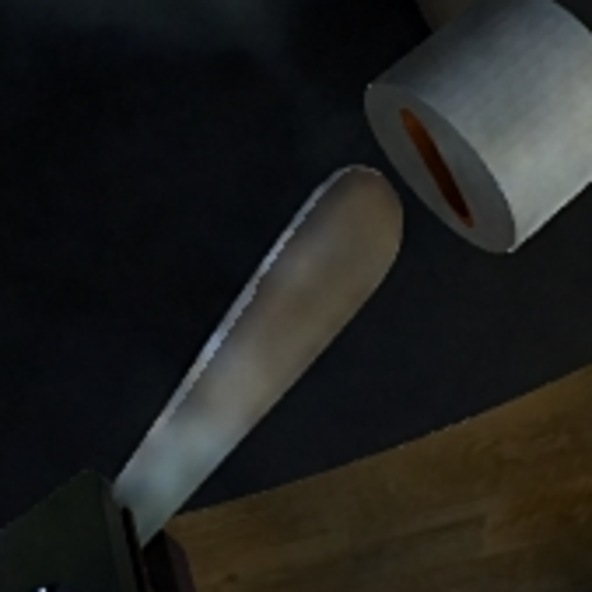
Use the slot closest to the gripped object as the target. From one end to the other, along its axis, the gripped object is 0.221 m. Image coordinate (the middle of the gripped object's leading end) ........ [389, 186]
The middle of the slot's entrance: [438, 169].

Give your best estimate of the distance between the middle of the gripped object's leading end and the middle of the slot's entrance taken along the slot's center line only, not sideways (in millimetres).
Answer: 8.8
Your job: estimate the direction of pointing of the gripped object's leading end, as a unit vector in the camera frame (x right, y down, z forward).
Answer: [0.61, -0.78, 0.12]
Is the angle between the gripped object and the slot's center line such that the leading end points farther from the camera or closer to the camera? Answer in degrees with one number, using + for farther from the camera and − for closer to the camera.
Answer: +14
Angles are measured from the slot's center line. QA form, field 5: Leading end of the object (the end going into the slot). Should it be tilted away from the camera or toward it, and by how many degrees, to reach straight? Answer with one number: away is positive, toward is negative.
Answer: -14°
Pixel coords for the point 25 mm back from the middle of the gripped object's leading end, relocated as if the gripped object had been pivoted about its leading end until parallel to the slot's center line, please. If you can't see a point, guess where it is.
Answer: [279, 280]
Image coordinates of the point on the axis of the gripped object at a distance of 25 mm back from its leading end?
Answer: [305, 292]
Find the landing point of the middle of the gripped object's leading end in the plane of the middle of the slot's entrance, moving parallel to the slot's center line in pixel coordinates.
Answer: [426, 155]
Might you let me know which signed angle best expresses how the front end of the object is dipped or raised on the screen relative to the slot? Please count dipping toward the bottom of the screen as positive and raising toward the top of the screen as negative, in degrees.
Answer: -10°
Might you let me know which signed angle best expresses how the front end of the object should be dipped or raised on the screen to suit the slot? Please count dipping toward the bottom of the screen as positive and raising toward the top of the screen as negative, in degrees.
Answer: +10°
